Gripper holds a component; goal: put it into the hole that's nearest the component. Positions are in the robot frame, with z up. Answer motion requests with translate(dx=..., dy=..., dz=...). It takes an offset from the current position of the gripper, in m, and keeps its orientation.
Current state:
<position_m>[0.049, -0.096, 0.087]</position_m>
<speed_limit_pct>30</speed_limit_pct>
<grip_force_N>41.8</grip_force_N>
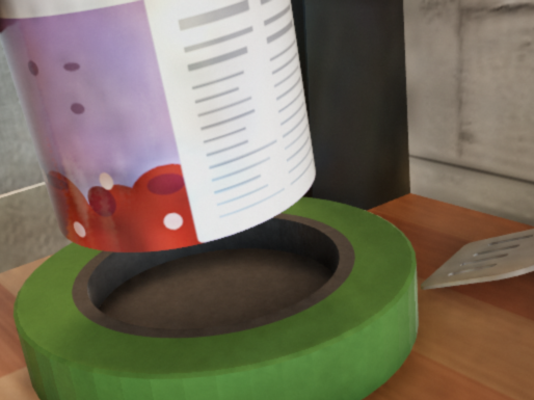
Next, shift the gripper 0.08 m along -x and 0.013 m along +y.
translate(dx=-0.080, dy=0.013, dz=0.000)

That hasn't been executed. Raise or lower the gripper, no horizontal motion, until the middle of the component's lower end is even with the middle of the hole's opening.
translate(dx=0.000, dy=0.000, dz=-0.024)
